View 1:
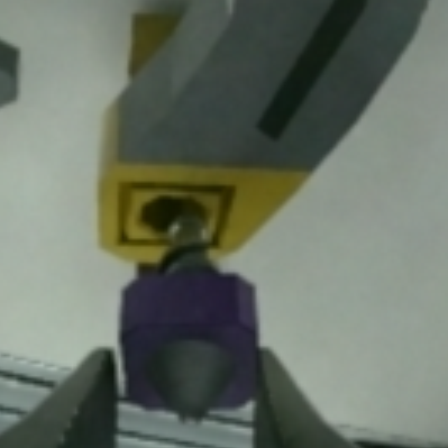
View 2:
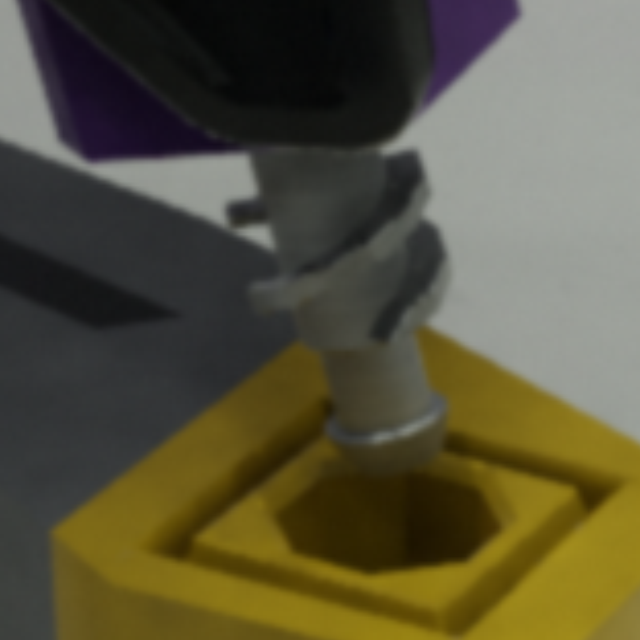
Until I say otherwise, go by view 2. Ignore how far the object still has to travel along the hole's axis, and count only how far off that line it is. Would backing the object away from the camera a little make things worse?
Yes
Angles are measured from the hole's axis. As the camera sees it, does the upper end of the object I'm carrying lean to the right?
No
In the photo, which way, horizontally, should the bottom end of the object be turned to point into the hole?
Left
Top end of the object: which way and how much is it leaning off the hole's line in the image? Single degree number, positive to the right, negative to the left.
-13.3°
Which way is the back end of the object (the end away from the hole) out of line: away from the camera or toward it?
Away from the camera
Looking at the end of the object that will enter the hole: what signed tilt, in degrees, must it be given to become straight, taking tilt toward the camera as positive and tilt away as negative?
-5.8°
